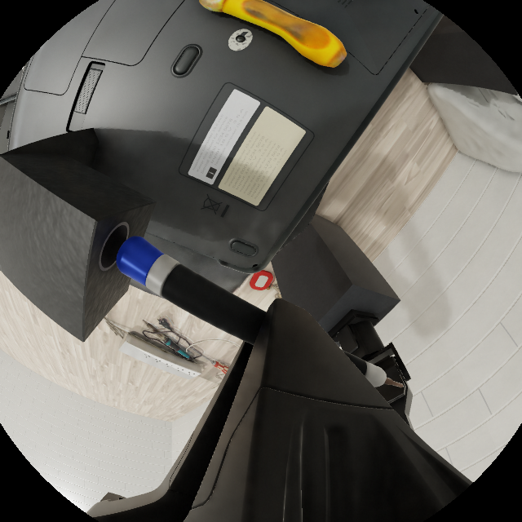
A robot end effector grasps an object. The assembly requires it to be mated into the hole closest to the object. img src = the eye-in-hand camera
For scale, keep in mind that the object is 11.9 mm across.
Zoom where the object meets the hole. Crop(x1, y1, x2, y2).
crop(70, 180, 290, 400)
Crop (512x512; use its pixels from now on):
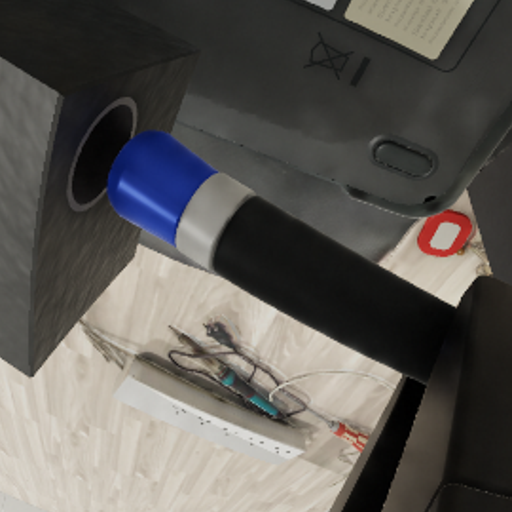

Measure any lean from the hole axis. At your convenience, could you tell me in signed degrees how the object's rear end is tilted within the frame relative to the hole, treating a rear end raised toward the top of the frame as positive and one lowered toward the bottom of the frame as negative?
-4°

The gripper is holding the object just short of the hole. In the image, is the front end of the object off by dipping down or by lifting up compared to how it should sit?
up

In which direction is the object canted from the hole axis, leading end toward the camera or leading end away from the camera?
Away

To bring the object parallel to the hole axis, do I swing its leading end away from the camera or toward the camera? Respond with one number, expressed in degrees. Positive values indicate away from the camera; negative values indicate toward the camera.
-8

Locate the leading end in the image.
(130, 165)

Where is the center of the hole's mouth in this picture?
(103, 155)

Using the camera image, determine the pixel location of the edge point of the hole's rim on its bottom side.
(79, 204)

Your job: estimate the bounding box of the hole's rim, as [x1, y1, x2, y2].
[72, 104, 133, 204]

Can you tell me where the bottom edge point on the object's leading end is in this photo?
(109, 204)

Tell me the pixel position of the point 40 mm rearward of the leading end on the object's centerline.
(408, 330)

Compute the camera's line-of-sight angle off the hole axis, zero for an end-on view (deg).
67°

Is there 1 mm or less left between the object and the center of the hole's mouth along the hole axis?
No

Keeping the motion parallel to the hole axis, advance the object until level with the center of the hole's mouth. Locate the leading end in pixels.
(104, 150)

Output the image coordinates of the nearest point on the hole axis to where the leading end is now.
(130, 170)

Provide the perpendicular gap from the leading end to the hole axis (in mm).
0.8 mm
